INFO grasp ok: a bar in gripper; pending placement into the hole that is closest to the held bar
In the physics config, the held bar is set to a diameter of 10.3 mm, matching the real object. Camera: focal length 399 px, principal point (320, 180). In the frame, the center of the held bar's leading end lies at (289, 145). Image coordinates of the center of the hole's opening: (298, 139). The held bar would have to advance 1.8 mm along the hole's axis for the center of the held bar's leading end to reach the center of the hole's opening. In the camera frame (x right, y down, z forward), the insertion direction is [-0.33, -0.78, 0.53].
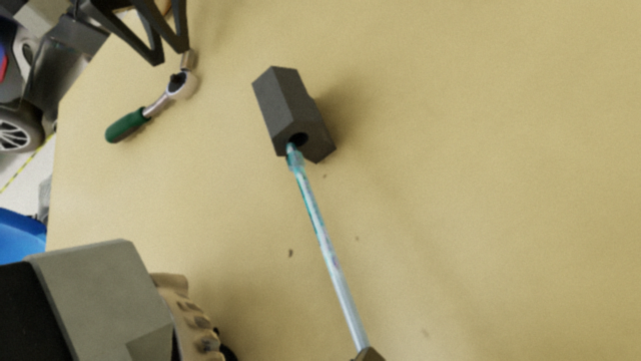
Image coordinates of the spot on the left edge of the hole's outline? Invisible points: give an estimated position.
(288, 143)

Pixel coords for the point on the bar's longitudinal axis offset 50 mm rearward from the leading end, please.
(313, 209)

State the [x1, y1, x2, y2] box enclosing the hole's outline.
[288, 132, 308, 147]

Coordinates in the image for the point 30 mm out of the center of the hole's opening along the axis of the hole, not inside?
(314, 178)

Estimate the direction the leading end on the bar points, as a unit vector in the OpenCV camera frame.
[-0.30, -0.73, 0.61]

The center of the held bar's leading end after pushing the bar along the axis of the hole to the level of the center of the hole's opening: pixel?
(288, 143)

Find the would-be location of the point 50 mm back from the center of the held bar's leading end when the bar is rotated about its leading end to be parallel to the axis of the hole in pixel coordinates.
(316, 213)

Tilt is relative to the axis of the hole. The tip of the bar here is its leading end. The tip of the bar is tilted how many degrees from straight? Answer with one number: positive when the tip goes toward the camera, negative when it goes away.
-5°

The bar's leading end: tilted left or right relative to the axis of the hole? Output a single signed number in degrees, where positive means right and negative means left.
1
